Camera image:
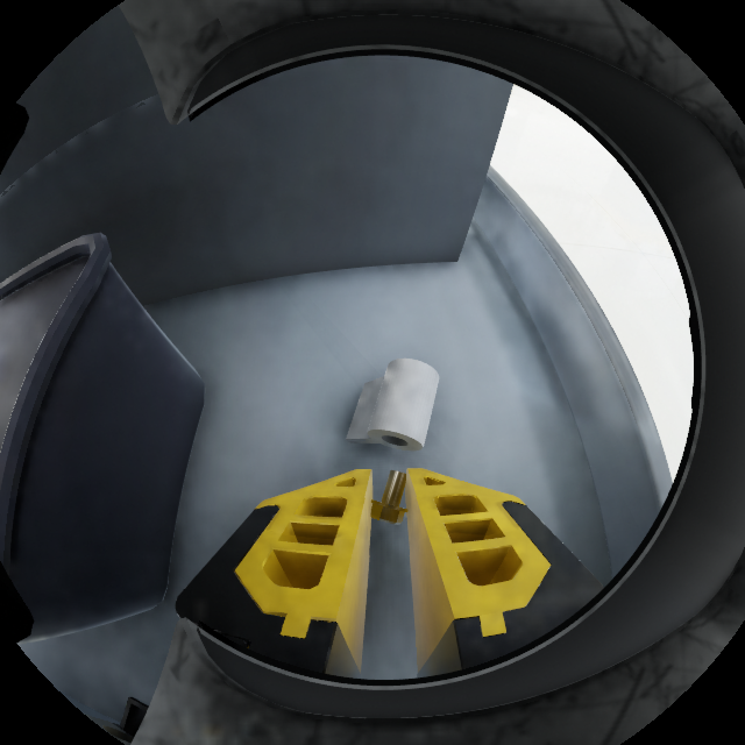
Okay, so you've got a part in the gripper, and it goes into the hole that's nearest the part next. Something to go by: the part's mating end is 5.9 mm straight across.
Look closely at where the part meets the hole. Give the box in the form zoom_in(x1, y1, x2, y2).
zoom_in(340, 390, 490, 540)
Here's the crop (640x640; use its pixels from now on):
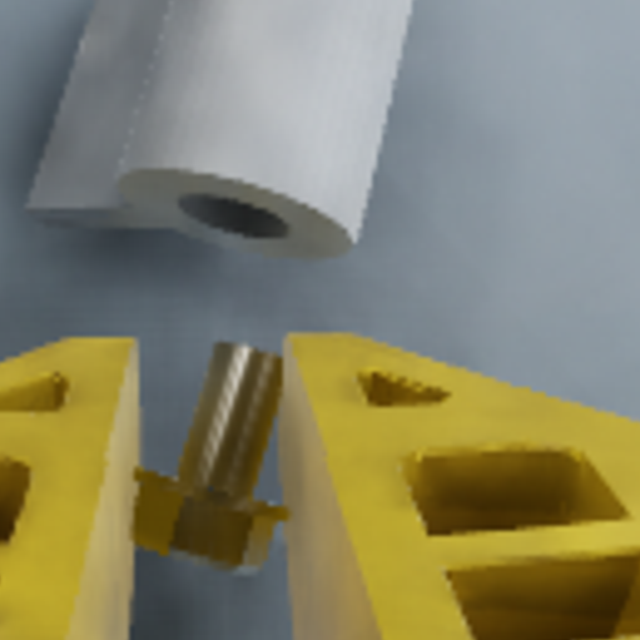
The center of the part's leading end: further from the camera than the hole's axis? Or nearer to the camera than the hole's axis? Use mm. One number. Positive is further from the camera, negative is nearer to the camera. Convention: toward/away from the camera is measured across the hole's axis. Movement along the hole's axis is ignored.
-1.9
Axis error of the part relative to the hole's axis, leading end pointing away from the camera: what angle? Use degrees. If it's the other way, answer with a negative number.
-5
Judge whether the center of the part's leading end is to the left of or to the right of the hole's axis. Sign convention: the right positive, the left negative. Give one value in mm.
4.3
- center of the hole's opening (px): (233, 217)
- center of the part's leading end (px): (252, 351)
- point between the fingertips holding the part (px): (209, 389)
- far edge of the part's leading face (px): (251, 355)
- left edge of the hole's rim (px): (176, 201)
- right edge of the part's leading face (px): (290, 361)
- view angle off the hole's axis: 74 degrees
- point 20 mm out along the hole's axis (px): (164, 455)
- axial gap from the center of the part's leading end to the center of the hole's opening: 10.6 mm
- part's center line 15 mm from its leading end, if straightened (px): (199, 538)
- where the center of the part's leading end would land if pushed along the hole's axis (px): (287, 224)
